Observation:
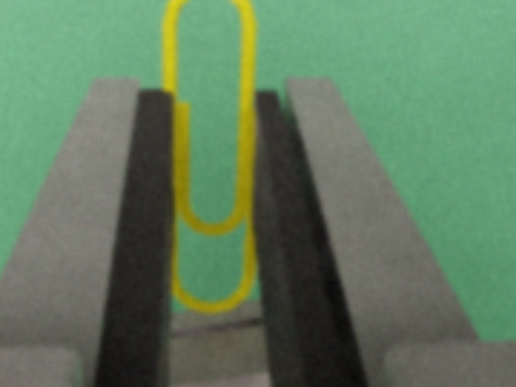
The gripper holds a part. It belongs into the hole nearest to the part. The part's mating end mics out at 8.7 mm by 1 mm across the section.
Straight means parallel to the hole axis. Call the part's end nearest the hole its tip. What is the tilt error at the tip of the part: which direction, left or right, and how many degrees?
Left, 13°
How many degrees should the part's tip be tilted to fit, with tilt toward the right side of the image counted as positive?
13°
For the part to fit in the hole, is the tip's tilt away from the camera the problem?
Yes
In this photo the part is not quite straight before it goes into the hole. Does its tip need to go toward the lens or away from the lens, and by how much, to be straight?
Toward the lens, 8°
